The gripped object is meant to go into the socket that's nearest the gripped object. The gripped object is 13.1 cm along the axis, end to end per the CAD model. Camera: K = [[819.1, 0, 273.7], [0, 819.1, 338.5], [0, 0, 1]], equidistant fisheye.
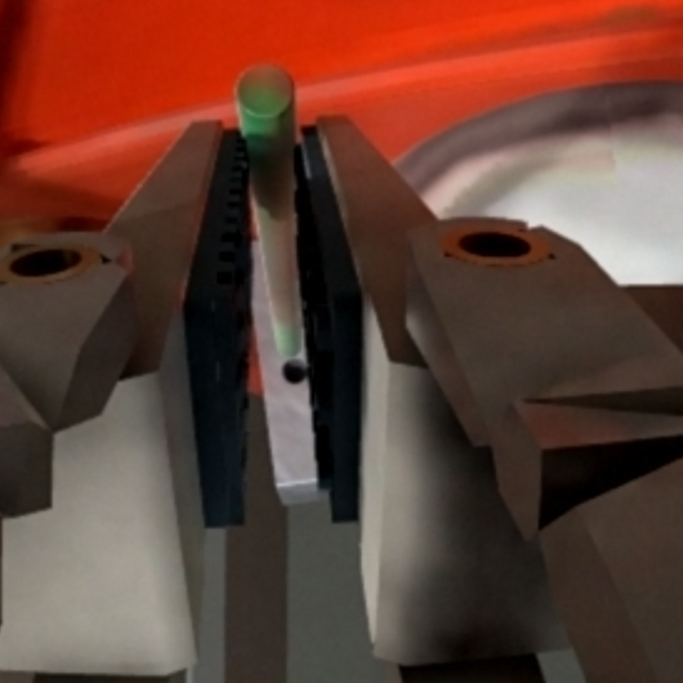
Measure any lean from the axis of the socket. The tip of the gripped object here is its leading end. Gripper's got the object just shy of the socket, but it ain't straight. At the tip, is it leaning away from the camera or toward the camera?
Away
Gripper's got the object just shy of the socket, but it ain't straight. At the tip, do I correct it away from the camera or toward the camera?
Toward
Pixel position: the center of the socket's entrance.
(295, 371)
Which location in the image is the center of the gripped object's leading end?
(289, 345)
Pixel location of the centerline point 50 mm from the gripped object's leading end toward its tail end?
(283, 292)
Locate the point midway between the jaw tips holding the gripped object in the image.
(272, 201)
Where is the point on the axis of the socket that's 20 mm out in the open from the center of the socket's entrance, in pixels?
(293, 352)
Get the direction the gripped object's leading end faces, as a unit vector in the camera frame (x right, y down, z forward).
[0.04, 0.22, 0.97]
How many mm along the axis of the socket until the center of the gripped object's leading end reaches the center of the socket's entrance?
Unclear when looking along the axis: probably 8 to 33 mm. A look from the side would settle it.
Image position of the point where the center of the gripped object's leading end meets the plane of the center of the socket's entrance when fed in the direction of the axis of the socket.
(291, 370)
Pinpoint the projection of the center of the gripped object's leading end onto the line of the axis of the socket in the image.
(292, 346)
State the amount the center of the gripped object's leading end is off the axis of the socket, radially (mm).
1.1 mm
